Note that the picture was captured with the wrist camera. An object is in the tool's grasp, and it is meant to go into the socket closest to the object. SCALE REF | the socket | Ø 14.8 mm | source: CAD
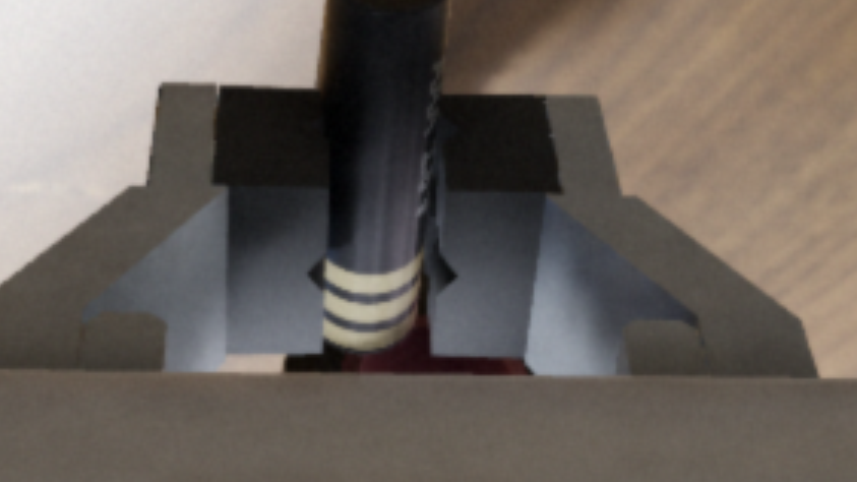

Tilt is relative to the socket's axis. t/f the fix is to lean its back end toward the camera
false
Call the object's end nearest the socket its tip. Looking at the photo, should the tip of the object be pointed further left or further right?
It should be pointed further left.
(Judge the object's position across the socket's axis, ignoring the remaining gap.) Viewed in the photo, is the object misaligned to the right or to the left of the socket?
Left
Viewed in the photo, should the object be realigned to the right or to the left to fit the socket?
Right
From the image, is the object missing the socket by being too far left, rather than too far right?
Yes
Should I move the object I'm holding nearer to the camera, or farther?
I should move it nearer.
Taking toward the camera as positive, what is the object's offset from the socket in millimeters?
-3.4 mm
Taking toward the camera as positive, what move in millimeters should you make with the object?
3.4 mm
